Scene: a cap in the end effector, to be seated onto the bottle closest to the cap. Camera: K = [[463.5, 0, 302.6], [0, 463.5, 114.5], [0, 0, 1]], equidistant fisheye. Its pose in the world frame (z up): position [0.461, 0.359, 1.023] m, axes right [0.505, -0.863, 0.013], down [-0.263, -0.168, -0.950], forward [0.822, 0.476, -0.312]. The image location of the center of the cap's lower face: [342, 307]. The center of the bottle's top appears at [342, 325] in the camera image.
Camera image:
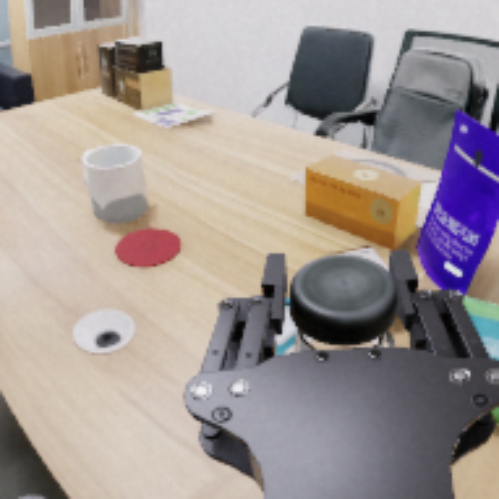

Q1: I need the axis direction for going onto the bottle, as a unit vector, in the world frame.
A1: [0.00, 0.00, -1.00]
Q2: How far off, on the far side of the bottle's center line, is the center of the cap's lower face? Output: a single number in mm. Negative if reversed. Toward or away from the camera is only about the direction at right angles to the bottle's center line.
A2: 1.5
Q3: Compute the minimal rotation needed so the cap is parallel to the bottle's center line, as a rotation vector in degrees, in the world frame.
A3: [-1, 2, 0]
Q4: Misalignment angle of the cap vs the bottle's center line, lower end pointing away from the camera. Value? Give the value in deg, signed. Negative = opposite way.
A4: 2
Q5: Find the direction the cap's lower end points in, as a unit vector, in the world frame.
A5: [0.03, 0.01, -1.00]
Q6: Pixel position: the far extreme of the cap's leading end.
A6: [345, 274]
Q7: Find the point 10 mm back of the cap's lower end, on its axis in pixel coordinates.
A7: [344, 288]
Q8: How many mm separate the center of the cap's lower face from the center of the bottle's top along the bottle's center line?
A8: 8.5 mm
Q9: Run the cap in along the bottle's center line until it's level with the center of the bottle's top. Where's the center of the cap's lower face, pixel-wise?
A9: [341, 323]
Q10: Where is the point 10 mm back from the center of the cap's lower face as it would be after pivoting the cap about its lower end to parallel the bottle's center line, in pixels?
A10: [344, 288]
